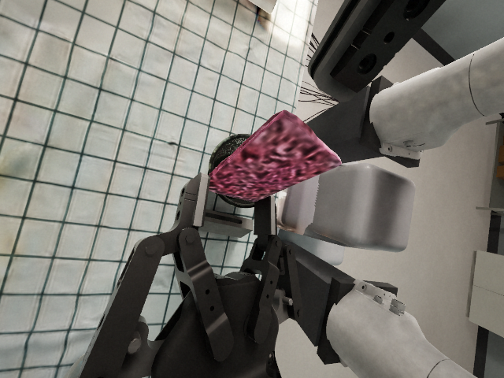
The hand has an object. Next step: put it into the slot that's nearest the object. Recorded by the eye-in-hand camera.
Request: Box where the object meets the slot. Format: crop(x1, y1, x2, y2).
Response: crop(100, 10, 390, 300)
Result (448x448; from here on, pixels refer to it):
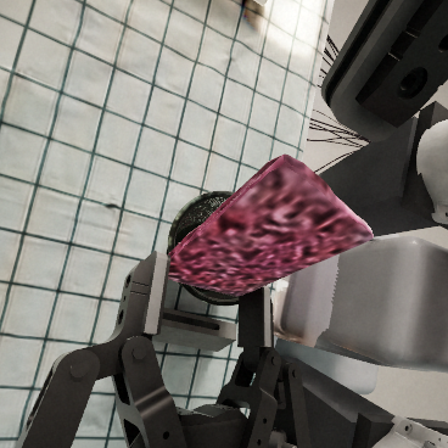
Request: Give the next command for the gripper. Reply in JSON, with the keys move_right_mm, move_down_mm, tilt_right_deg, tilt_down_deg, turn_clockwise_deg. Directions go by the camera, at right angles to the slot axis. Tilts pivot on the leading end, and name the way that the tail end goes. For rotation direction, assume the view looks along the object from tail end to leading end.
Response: {"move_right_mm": 25.1, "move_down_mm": -15.9, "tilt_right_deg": -10, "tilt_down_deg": -7, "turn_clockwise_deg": 7}
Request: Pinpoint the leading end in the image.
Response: (200, 284)
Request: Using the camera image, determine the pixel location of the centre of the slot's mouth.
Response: (190, 321)
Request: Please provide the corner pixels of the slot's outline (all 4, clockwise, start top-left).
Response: (158, 310), (219, 324), (219, 330), (157, 317)
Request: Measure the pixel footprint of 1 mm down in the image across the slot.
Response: 1.0
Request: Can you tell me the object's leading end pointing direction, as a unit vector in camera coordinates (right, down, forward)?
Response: [-0.63, 0.34, 0.70]
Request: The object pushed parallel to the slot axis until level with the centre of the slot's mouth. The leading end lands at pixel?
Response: (161, 332)
